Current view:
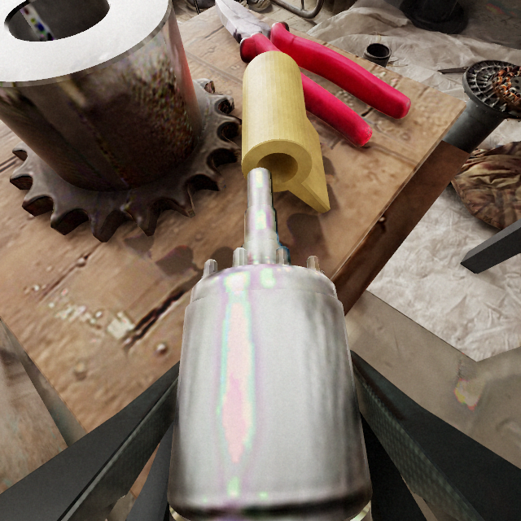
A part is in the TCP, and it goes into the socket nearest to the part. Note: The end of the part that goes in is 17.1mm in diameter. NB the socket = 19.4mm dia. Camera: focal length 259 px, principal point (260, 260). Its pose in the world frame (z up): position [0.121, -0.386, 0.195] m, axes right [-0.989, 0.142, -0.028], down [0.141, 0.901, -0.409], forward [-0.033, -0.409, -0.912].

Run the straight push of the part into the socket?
Not yet. Shift the part 8.0 mm right. Then guide it straight in.
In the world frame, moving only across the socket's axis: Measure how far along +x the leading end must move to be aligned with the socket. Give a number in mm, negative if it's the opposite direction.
-7.9
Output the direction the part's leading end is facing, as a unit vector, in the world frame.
[-0.12, -0.99, -0.01]
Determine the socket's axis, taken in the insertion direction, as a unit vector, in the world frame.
[-0.12, -0.99, 0.00]
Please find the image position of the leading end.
(259, 175)
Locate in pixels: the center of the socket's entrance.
(276, 169)
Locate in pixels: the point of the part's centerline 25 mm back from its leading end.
(261, 221)
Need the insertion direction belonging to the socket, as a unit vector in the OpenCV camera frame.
[-0.02, -0.91, 0.41]
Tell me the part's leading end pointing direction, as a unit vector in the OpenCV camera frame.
[-0.03, -0.91, 0.42]
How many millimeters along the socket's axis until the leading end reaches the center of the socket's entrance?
3.3 mm
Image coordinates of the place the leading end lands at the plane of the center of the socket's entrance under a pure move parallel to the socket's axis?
(259, 169)
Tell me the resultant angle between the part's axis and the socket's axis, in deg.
0.6
